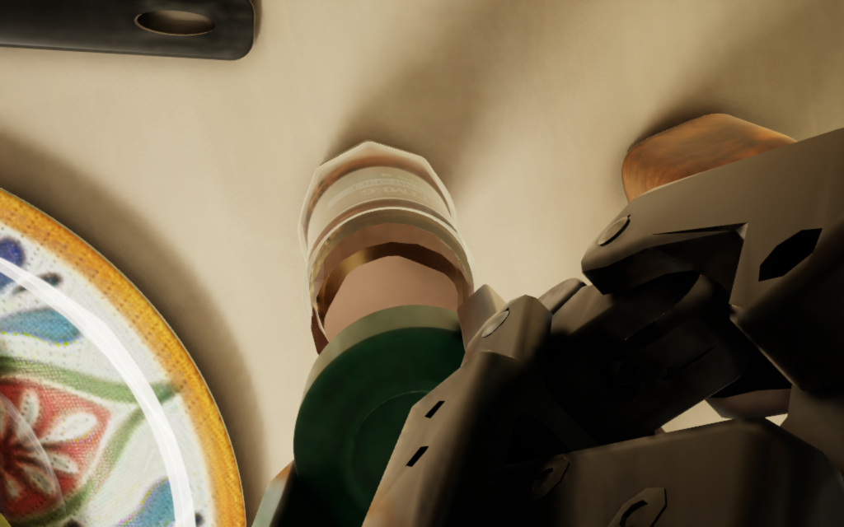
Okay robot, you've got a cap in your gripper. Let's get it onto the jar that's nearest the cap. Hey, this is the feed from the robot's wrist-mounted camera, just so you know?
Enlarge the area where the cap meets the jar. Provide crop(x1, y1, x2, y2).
crop(230, 87, 670, 527)
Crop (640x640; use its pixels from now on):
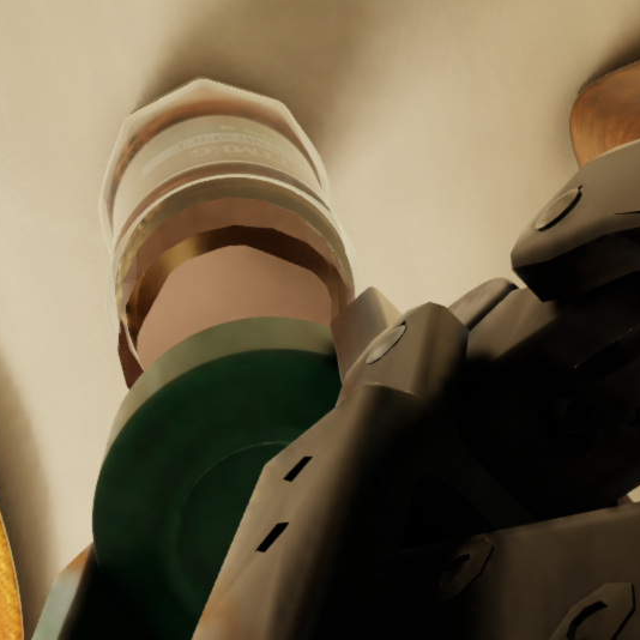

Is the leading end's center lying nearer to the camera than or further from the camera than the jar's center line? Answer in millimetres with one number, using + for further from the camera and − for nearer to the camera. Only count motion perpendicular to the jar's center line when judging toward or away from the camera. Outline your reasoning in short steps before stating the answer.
Leading end at (267, 471), jar at (239, 345)
Gap along the axis ≈ 33.0 mm
Pushed straight on, it lands at (249, 376)
Its miss has a component of 32.8 px further from the camera
Scale that way ≈ 6.44 px/mm
Offset = 32.8 / 6.44 = 5.1 mm
So: 5.1

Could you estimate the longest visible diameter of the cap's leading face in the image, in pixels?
325 px

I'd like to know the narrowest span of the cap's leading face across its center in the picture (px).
301 px

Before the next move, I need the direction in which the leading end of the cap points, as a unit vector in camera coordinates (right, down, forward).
[-0.06, -0.24, 0.97]

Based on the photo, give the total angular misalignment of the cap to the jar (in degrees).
3 degrees
